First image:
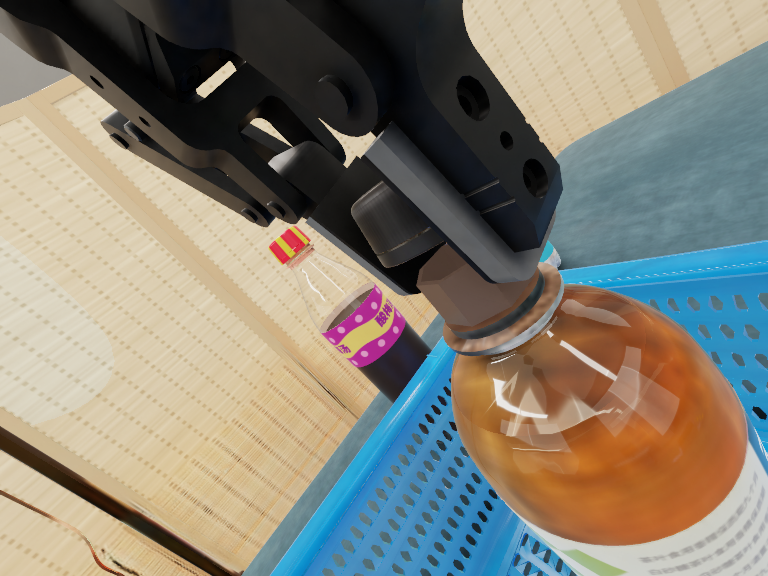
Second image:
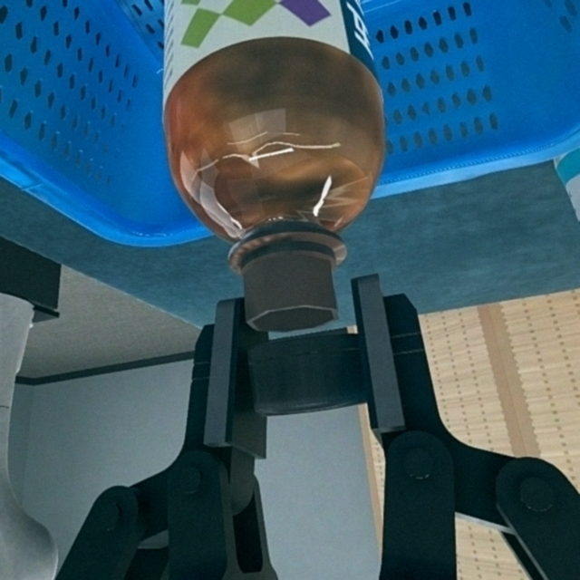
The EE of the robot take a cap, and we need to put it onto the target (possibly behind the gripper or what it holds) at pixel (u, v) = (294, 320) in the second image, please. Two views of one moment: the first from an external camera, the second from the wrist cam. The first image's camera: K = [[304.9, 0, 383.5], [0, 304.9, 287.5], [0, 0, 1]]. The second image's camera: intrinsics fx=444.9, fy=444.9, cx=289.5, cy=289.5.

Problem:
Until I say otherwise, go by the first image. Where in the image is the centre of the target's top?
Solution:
(456, 252)
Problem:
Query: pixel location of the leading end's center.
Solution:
(436, 233)
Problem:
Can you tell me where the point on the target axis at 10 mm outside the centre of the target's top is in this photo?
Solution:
(431, 219)
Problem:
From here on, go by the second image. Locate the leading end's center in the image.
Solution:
(306, 342)
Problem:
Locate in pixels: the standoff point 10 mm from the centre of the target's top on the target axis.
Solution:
(297, 358)
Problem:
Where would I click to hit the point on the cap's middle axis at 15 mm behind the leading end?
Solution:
(314, 403)
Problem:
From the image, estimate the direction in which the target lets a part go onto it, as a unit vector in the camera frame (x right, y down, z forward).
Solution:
[-0.09, -0.94, 0.34]
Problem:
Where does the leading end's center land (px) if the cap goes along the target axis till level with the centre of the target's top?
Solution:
(303, 319)
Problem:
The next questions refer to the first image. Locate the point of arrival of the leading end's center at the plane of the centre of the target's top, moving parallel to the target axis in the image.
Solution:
(450, 252)
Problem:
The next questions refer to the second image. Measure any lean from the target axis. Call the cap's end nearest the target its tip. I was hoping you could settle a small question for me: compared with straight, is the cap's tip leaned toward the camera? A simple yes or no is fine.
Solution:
Yes
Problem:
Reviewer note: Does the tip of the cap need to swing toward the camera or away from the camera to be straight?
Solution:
The tip needs to swing 7° away from the camera.
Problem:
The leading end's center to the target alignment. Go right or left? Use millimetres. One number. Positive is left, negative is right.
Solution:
2.5
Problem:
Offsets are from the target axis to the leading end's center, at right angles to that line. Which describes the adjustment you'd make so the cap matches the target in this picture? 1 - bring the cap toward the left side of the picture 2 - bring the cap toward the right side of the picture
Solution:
1
